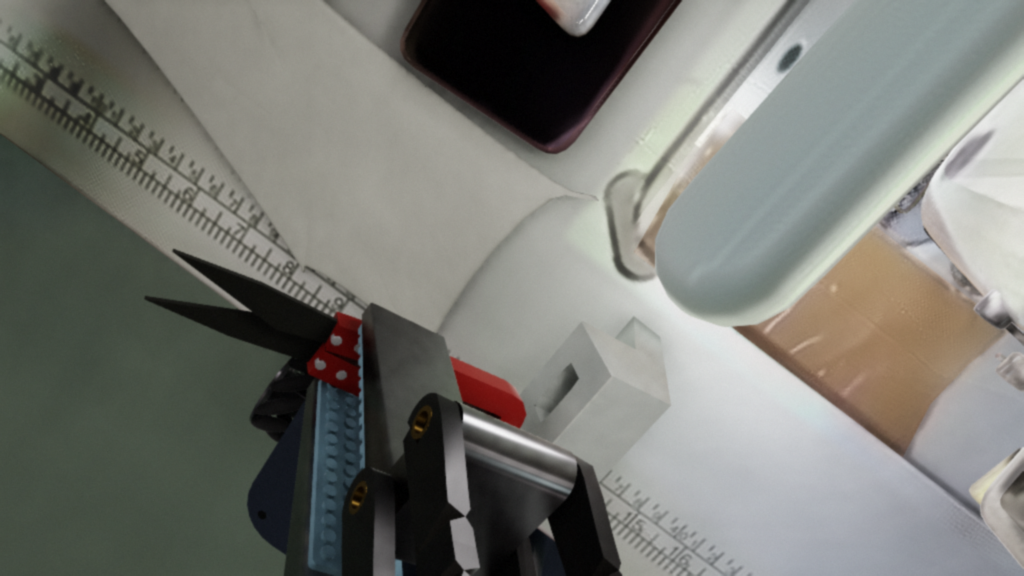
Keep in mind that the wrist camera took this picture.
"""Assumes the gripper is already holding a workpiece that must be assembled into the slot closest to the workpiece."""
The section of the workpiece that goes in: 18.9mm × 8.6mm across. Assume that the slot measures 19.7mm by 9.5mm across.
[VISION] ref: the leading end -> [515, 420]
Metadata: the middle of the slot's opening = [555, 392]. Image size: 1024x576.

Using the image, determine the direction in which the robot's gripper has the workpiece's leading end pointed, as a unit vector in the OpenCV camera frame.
[0.77, 0.40, 0.50]
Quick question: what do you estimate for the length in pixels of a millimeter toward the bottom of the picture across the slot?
3.1
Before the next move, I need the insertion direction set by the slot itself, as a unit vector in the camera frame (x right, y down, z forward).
[0.78, 0.42, 0.47]
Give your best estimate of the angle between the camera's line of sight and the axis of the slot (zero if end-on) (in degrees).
55
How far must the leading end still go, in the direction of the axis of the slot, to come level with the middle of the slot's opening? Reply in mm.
9.5 mm
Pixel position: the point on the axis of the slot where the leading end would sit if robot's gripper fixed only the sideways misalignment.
[533, 381]
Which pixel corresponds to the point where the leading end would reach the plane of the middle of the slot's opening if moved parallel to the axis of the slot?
[539, 430]
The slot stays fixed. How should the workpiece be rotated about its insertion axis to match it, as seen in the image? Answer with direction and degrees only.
clockwise 4 degrees
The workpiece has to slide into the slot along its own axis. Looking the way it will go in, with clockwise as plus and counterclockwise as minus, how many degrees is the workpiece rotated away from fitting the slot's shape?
-4°
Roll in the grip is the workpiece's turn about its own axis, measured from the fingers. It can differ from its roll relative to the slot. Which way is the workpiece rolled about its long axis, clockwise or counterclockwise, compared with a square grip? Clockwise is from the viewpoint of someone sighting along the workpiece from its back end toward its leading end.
counterclockwise
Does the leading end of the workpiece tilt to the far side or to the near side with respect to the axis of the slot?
far side
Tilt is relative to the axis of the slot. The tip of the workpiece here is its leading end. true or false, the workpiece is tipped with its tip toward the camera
false
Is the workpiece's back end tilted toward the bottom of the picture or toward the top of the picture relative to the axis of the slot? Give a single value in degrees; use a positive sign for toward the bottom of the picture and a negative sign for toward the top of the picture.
1
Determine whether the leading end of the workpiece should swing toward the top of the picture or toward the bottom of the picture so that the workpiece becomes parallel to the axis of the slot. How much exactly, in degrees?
1° down
